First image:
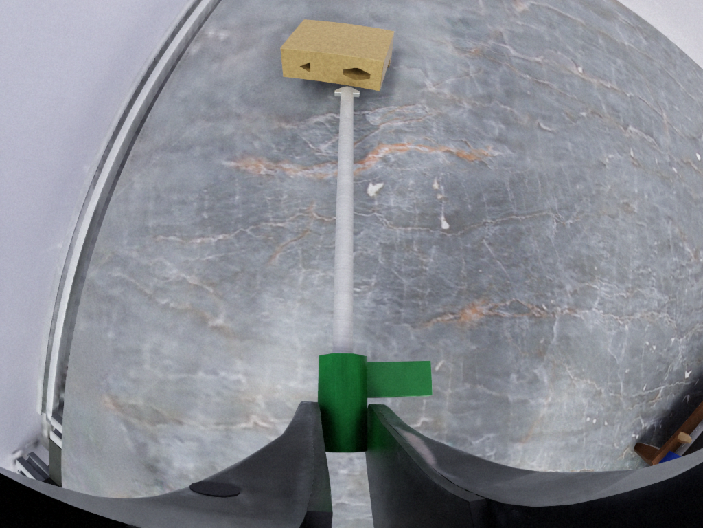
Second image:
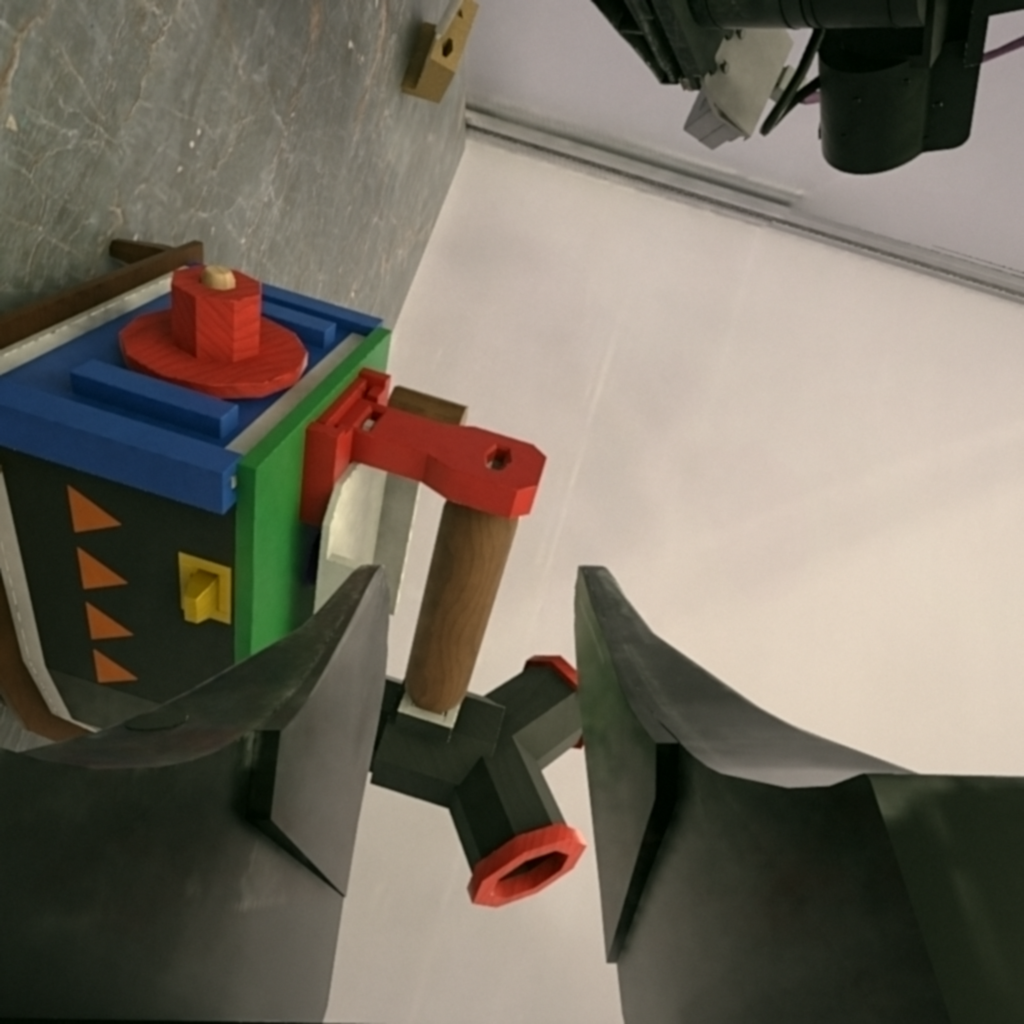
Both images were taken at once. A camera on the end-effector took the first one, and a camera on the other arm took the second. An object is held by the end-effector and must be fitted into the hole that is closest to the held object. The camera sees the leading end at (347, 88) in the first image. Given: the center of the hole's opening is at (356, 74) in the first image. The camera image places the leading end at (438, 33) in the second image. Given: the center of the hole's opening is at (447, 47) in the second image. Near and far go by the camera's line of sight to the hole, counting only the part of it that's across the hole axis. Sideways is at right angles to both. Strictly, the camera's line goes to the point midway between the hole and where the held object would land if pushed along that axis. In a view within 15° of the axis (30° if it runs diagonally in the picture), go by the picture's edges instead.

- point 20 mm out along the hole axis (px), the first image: (348, 93)
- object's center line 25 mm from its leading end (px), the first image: (346, 114)
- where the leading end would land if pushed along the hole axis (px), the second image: (437, 35)
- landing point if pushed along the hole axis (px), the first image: (348, 85)
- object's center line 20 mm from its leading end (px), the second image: (445, 21)
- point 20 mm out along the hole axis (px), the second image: (455, 30)
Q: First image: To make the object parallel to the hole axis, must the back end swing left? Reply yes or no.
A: yes
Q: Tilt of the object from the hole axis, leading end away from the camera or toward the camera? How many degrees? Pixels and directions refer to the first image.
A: 4.3° away
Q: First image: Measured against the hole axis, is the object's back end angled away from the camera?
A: no
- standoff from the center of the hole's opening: 3 mm
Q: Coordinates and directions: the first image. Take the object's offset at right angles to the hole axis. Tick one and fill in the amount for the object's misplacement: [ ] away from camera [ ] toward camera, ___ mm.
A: Away from camera, 10 mm
